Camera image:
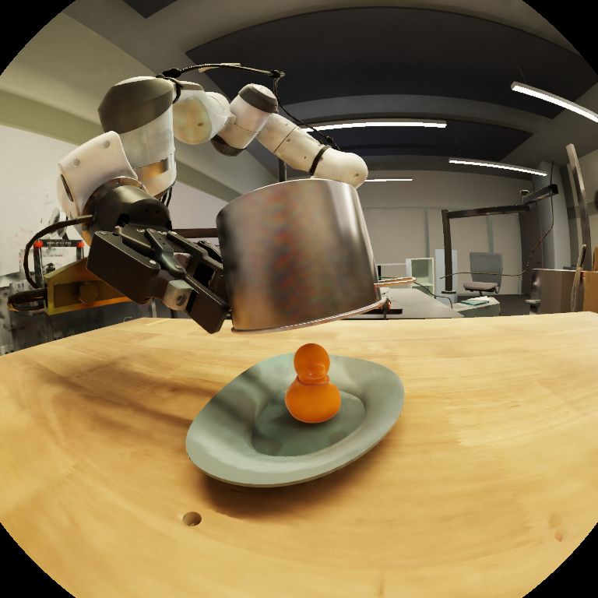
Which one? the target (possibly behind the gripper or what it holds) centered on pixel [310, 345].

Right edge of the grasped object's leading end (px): [383, 299]
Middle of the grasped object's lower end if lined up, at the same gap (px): [309, 314]
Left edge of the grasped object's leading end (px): [234, 329]
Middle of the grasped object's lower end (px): [308, 314]
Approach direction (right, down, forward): [0.05, 0.99, 0.11]
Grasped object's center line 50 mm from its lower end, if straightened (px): [304, 233]

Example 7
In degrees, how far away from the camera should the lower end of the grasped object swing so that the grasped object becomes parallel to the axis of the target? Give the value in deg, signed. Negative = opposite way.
+4

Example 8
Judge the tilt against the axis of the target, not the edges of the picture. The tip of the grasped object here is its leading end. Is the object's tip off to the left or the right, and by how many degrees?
The right, 9°

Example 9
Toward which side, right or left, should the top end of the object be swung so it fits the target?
right
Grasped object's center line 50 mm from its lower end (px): [292, 236]
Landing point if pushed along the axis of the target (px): [309, 345]
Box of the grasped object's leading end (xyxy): [232, 298, 386, 335]
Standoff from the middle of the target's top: 19.9 mm
